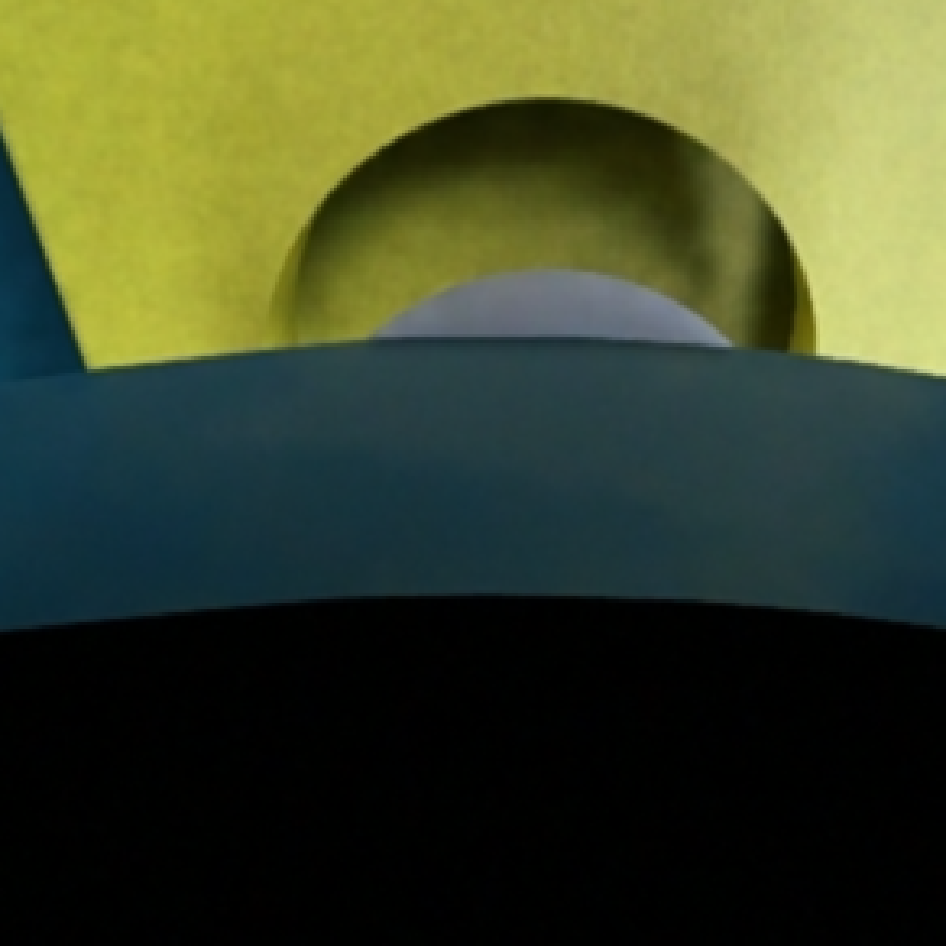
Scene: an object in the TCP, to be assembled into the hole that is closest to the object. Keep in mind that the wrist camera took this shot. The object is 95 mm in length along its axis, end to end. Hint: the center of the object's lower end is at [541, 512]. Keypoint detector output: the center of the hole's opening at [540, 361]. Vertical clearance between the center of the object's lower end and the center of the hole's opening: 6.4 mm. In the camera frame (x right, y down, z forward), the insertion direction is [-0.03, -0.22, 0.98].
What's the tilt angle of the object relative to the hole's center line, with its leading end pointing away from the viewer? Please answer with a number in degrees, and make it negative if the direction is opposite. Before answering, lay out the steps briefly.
Leading end at [541, 512]
10 mm back along its center line: [541, 533]
If it were straight, that would be at [539, 545]
The difference has a component of 12.4 px toward the viewer
At about 10.78 px/mm, that's 12.4 / 10.78 = 1.2 mm
Its tail end leans asin(1.2 / 10) = 7° that way, so its leading end points away from the viewer
Final answer: +7
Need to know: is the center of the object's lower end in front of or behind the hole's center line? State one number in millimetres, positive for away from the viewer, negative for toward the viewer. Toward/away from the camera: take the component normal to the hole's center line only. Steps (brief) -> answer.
Leading end at [541, 512], hole at [540, 361]
Gap along the axis ≈ 6.4 mm
Pushed straight in, it lands at [543, 492]
Its miss has a component of 129.9 px away from the viewer
Scale that way ≈ 10.18 px/mm
Offset = 129.9 / 10.18 = 12.8 mm
Final answer: +12.8
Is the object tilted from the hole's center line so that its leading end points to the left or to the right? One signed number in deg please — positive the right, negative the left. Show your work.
Leading end at [541, 512]
10 mm back along its center line: [541, 533]
If it were straight, that would be at [539, 545]
The difference has a component of 1.0 px to the right
At about 11.29 px/mm, that's 1.0 / 11.29 = 0.1 mm
Its tail end leans asin(0.1 / 10) = 1° that way, so its leading end points to the left
Final answer: -1
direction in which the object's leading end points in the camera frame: [-0.05, -0.10, 0.99]
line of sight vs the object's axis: 11°
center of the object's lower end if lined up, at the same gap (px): [539, 378]
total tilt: 7°
